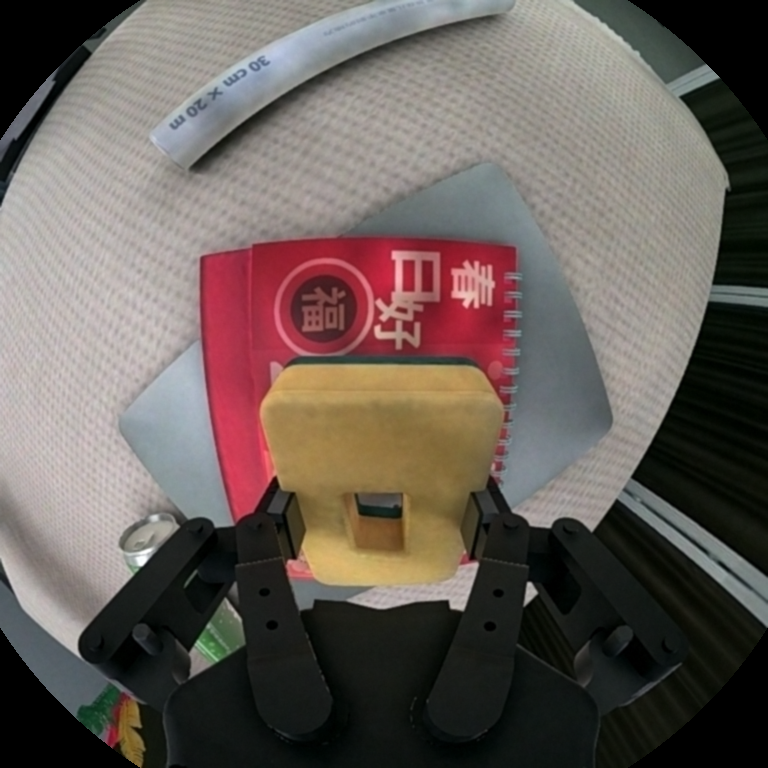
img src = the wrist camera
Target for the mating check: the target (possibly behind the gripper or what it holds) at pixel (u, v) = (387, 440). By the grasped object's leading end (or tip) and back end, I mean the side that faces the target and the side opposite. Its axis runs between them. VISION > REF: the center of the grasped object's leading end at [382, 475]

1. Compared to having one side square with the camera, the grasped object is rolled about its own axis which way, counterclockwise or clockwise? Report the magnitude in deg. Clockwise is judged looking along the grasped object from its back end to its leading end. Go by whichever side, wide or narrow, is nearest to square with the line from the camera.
0°
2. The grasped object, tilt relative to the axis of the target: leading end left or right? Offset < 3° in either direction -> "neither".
Right
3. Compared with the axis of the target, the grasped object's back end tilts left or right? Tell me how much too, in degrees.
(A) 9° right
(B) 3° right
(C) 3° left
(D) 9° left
D
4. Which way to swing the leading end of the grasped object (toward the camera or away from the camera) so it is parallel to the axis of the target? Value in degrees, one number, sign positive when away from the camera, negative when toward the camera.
14
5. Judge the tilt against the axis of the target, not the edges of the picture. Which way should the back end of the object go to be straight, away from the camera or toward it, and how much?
Toward the camera, 14 degrees.
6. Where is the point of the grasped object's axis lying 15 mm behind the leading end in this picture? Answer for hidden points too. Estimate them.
[381, 500]
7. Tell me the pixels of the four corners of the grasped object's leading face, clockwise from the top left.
[281, 355], [484, 356], [446, 543], [318, 542]
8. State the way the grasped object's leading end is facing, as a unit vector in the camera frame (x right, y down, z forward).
[0.00, -0.46, 0.89]
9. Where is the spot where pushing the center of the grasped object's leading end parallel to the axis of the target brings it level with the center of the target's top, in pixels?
[376, 444]
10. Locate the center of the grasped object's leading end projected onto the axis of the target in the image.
[395, 470]
